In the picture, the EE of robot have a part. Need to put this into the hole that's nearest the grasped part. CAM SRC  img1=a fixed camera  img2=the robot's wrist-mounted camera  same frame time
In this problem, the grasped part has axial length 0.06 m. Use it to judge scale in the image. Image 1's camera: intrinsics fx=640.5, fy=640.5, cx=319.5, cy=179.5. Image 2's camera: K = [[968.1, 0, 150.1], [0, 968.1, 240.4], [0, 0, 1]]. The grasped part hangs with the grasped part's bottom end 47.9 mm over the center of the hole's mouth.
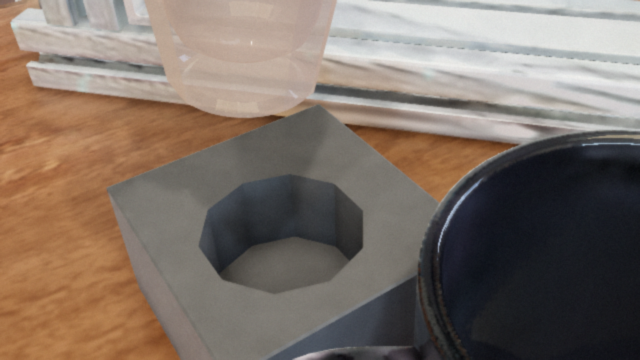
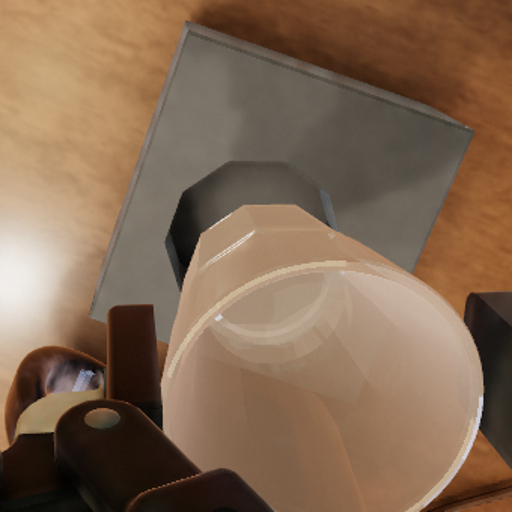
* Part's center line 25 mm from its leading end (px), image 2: (284, 324)
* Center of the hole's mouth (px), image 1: (282, 228)
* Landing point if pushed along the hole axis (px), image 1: (262, 221)
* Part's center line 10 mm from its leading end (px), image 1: (243, 41)
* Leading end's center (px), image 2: (264, 276)
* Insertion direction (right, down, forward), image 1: [0.03, 0.76, 0.65]

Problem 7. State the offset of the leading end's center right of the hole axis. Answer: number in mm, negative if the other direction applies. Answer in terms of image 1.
-5.6

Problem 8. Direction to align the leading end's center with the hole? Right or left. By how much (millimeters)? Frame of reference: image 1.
Right, 5.6 mm
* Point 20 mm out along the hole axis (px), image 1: (277, 174)
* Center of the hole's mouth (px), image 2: (253, 244)
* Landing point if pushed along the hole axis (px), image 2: (248, 221)
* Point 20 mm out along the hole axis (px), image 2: (259, 266)
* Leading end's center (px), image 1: (244, 78)

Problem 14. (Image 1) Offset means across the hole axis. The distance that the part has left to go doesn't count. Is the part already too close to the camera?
No
